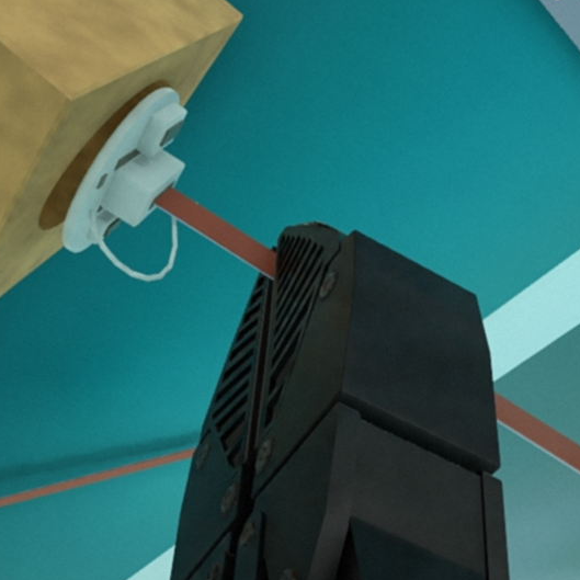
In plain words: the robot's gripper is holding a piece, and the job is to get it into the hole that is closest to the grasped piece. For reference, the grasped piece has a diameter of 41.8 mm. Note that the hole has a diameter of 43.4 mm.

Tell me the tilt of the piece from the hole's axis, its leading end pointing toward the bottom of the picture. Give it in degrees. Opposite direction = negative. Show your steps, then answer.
Leading end at (118, 167)
50 mm back along its center line: (308, 287)
If it were straight, that would be at (291, 309)
The difference has a component of 27.0 px toward the top of the picture
At about 4.43 px/mm, that's 27.0 / 4.43 = 6.1 mm
Its back end leans asin(6.1 / 50) = 7° that way, so its leading end points toward the bottom of the picture
So: +7
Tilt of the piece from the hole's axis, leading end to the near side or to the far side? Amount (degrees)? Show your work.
Leading end at (118, 167)
50 mm back along its center line: (308, 287)
If it were straight, that would be at (291, 309)
The difference has a component of 1.5 px to the near side
At about 0.65 px/mm, that's 1.5 / 0.65 = 2.3 mm
Its back end leans asin(2.3 / 50) = 3° that way, so its leading end points to the far side
So: 3 degrees to the far side
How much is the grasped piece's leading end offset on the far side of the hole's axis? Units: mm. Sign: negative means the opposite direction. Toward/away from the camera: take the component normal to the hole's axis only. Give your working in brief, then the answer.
Leading end at (118, 167), hole at (107, 155)
Gap along the axis ≈ 4.1 mm
Pushed straight in, it lands at (104, 155)
Its miss has a component of 2.1 px to the near side
Scale that way ≈ 0.96 px/mm
Offset = 2.1 / 0.96 = 2.2 mm
So: -2.2
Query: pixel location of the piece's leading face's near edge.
(98, 152)
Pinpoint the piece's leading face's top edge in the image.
(170, 89)
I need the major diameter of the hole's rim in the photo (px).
195
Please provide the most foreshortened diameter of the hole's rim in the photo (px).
42
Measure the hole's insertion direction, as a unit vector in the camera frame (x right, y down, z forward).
[-0.77, -0.64, -0.07]
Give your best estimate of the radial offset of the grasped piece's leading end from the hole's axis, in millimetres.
2.3
